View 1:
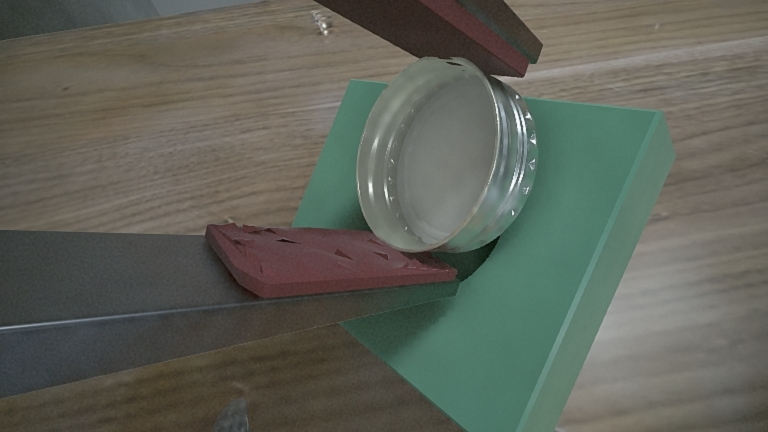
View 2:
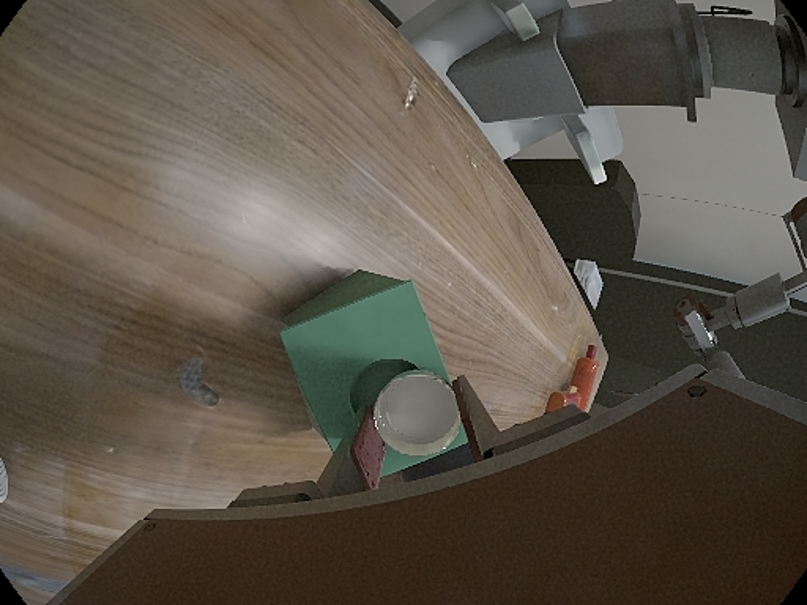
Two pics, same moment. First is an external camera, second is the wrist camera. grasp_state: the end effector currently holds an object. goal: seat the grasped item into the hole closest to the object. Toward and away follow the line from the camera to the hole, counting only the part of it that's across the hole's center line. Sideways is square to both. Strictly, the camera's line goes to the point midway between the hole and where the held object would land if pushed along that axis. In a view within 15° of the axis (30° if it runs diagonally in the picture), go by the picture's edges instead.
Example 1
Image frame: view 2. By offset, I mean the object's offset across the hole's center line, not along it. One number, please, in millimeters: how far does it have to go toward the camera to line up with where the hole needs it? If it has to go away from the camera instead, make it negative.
+7.1 mm
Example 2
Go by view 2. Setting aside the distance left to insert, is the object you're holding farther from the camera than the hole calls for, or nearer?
Farther
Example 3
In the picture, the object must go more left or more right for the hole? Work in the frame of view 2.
More left
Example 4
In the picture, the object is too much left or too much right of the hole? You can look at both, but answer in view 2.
Too much right
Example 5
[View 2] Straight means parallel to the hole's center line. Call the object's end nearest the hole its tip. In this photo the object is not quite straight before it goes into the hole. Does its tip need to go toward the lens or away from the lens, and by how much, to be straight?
Toward the lens, 5.7°
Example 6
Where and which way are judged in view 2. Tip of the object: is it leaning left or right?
Right.
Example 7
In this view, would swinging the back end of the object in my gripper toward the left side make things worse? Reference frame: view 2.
Yes
